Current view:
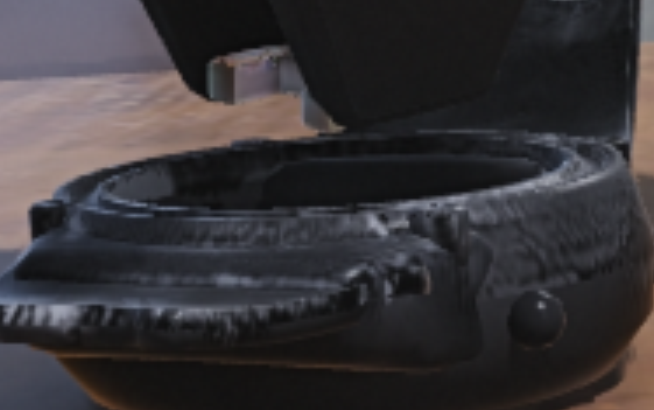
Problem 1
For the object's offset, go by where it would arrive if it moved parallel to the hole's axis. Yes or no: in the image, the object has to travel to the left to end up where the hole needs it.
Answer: No
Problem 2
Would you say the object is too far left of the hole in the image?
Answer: Yes
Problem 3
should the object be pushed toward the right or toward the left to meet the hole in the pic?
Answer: toward the right
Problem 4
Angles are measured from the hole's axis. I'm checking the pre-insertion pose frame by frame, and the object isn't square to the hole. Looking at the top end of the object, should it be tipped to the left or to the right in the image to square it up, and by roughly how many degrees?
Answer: To the left, about 4.5°
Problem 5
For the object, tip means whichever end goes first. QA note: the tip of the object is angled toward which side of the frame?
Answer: Left
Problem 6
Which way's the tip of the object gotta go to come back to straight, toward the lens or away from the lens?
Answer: Toward
